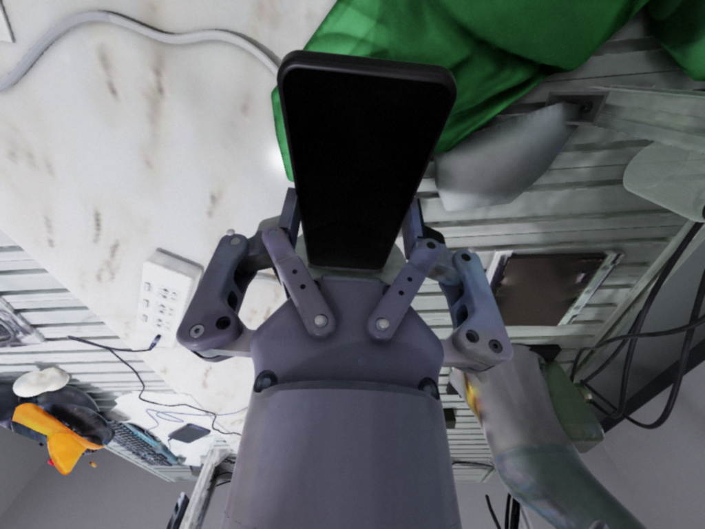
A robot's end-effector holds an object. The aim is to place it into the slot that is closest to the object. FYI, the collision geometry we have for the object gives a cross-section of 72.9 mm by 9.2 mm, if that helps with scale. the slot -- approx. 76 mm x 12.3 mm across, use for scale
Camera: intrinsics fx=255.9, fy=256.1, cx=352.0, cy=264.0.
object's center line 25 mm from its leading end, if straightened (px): (347, 248)
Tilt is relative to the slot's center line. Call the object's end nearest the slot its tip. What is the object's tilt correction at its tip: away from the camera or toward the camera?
The tip needs 10° toward the camera.
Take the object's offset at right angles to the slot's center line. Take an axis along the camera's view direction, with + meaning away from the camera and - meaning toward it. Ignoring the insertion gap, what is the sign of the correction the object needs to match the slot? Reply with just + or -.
+
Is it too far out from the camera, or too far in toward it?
Too far in toward the camera, 5 mm.
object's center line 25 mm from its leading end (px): (347, 252)
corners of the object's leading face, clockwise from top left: (313, 258), (378, 263), (378, 270), (313, 266)
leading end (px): (346, 264)
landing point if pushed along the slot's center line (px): (345, 269)
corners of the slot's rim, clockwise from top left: (309, 258), (383, 263), (383, 273), (307, 267)
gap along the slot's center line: 8 mm
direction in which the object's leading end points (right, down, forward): [-0.08, 0.44, 0.89]
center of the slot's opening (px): (346, 265)
